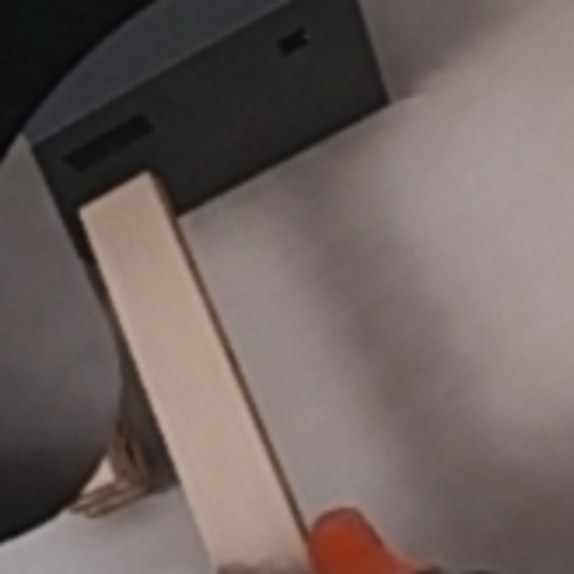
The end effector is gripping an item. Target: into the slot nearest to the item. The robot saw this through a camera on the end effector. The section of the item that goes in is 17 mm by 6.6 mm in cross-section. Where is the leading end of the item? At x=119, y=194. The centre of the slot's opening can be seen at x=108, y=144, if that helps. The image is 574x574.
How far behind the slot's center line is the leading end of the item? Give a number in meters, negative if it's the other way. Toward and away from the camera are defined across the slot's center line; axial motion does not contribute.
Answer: 0.006
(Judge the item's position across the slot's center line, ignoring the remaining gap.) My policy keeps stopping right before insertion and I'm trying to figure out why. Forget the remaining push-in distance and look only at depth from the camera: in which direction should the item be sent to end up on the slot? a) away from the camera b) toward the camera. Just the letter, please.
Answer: b
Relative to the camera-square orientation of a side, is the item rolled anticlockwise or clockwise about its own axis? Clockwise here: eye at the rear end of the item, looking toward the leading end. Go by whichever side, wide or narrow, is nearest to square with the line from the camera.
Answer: anticlockwise
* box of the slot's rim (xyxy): [60, 112, 156, 173]
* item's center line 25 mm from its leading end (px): x=160, y=299
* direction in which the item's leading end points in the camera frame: [-0.34, -0.84, 0.43]
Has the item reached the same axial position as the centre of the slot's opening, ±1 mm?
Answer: no
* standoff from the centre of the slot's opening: 0.008 m
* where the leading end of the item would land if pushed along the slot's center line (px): x=106, y=162
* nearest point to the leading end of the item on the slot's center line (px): x=121, y=176
